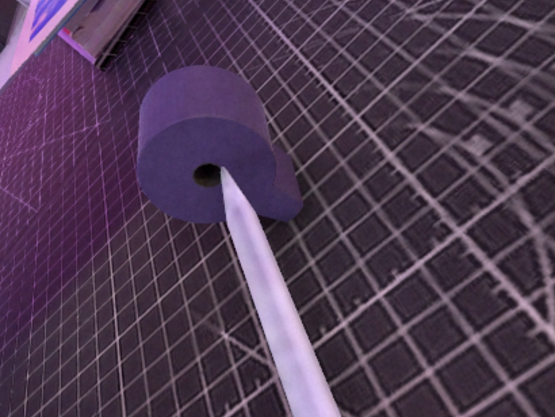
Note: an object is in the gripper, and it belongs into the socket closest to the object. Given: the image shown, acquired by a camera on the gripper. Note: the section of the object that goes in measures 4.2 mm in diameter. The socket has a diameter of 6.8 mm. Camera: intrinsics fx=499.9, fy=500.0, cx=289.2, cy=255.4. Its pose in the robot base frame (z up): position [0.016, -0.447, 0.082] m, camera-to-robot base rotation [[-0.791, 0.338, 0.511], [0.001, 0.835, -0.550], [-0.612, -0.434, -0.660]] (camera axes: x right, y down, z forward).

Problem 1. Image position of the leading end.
[222, 168]
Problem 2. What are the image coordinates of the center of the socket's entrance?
[208, 175]
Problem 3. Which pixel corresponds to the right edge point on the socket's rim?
[223, 174]
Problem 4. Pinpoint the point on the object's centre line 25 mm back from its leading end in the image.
[250, 240]
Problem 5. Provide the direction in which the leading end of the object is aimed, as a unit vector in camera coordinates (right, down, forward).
[-0.31, -0.68, 0.67]
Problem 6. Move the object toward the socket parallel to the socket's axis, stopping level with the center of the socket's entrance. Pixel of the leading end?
[222, 165]
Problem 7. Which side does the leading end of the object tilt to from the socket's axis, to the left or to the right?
left
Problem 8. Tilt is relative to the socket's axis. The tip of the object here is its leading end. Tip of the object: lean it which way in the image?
Right
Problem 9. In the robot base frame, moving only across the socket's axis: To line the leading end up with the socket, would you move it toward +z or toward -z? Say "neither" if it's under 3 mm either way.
neither
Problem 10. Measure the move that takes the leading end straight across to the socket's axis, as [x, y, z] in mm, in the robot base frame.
[4.0, 0.9, 0.2]
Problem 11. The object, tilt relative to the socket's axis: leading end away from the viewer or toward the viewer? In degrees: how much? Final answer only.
away, 4°
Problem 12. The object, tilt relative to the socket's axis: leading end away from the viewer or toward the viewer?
away
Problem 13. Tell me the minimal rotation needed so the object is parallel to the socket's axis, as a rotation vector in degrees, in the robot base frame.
[2, 0, -9]
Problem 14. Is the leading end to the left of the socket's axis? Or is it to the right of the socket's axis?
right
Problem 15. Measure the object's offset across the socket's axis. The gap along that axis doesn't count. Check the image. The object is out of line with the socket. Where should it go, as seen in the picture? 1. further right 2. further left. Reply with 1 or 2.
2
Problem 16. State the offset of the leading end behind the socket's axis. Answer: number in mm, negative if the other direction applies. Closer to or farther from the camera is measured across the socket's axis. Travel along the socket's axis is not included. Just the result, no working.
-3
